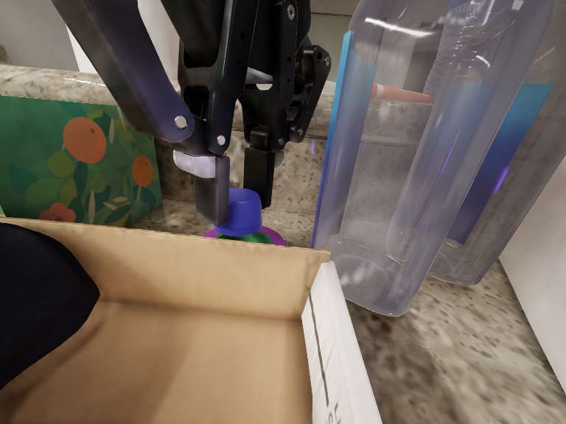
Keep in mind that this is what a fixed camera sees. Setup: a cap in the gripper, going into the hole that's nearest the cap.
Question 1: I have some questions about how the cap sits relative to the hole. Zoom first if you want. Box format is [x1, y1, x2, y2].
[190, 180, 300, 290]
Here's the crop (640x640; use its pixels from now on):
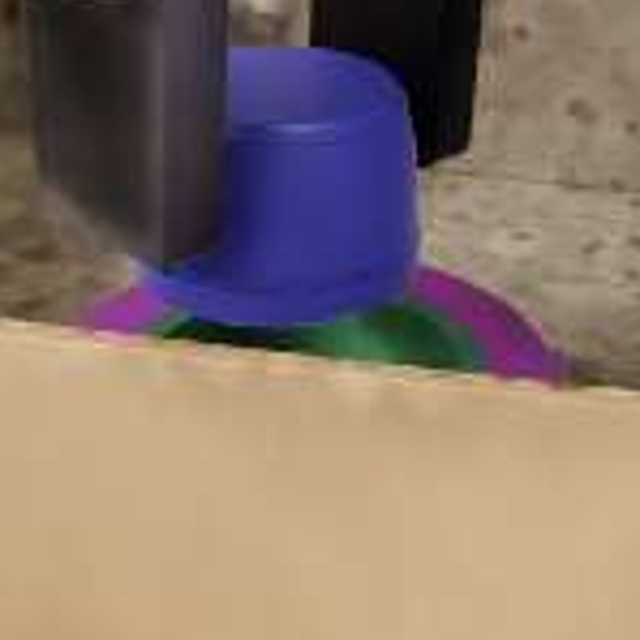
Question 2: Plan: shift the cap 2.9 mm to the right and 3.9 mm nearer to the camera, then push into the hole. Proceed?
Yes. It's already straight, so go ahead.
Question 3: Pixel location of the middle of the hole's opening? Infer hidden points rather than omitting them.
(306, 367)
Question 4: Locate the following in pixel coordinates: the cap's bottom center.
(280, 260)
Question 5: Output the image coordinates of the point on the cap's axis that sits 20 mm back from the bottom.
(279, 95)
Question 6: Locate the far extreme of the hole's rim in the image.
(305, 289)
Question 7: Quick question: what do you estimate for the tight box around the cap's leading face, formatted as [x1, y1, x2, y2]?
[133, 201, 420, 334]
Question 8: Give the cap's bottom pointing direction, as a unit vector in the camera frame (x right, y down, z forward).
[-0.08, 0.91, 0.41]
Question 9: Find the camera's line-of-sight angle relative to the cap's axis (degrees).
62°
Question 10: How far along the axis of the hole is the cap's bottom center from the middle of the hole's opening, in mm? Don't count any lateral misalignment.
11.8 mm
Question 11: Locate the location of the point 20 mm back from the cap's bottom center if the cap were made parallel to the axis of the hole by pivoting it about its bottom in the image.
(279, 95)
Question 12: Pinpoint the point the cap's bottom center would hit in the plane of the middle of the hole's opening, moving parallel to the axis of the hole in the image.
(280, 349)
